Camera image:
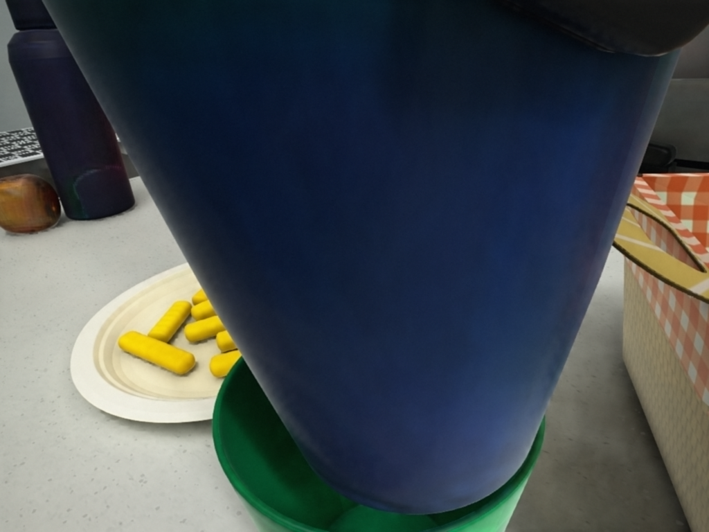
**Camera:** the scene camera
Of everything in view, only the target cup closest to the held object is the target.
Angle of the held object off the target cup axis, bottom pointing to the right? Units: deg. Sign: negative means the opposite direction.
4
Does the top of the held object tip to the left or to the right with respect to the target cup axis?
Left
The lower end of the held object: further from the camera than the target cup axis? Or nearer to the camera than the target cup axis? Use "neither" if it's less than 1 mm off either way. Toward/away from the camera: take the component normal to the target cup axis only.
Nearer
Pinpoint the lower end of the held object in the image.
x=410, y=404
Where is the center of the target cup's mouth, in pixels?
x=374, y=383
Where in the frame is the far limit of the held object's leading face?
x=404, y=333
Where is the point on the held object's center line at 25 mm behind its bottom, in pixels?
x=401, y=310
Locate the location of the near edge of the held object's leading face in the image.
x=420, y=517
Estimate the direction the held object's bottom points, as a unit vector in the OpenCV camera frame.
[0.13, 0.87, 0.47]
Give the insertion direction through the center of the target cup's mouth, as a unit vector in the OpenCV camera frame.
[0.06, 0.89, 0.46]
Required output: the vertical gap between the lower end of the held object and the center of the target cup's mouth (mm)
3.6 mm
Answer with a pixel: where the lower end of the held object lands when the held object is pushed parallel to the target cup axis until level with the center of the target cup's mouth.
x=410, y=415
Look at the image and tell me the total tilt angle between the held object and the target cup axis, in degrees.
4°
